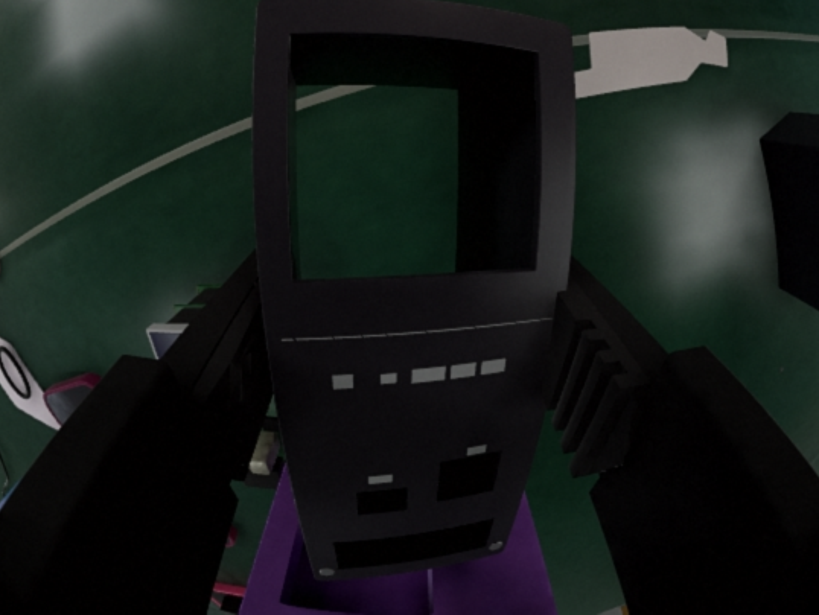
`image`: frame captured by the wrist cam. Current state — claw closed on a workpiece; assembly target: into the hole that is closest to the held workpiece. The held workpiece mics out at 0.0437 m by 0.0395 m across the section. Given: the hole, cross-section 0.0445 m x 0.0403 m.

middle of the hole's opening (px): [361, 547]
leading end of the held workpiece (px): [395, 501]
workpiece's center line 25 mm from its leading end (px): [396, 425]
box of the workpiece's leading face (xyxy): [313, 438, 503, 581]
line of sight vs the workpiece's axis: 40.1°
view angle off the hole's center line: 27.9°
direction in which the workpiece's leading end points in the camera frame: [0.00, 0.98, 0.21]
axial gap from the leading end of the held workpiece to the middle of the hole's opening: 0.027 m
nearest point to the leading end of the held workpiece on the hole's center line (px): [357, 499]
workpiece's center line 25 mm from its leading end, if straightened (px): [397, 432]
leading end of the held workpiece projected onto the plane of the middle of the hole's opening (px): [393, 549]
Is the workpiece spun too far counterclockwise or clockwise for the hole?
Counterclockwise
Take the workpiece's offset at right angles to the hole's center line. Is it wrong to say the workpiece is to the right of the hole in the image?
No
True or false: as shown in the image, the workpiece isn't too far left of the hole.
True
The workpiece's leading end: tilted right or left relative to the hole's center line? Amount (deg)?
right, 0.4°
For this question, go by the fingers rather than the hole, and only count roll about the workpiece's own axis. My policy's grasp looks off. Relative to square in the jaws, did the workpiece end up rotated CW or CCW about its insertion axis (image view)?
CCW
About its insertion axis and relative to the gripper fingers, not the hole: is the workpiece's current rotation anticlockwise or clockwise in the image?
anticlockwise
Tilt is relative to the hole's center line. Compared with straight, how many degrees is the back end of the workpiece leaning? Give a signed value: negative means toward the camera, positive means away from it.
+5.3°
